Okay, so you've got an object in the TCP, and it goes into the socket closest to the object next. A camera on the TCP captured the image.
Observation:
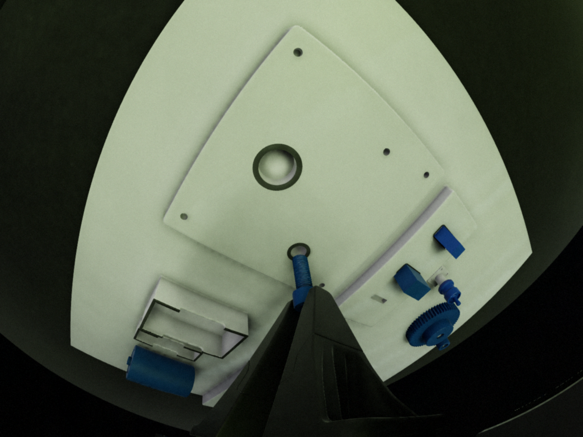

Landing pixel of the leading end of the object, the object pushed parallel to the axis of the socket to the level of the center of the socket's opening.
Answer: (298, 253)

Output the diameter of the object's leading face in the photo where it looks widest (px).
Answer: 15

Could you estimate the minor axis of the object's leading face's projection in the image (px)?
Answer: 9

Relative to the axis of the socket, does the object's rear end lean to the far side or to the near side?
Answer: far side

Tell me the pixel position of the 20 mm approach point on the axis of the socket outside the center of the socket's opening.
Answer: (305, 277)

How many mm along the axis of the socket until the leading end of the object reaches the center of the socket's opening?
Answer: 5.2 mm

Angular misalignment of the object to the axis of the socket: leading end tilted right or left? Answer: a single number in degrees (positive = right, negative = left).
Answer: +4.4

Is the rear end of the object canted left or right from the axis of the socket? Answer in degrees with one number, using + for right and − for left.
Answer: -4.4

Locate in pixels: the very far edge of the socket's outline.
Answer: (300, 258)

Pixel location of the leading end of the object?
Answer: (299, 259)

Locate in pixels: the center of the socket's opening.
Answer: (298, 252)

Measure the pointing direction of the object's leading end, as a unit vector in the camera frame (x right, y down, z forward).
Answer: [-0.11, -0.70, 0.71]

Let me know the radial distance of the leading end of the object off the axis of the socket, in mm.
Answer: 0.5
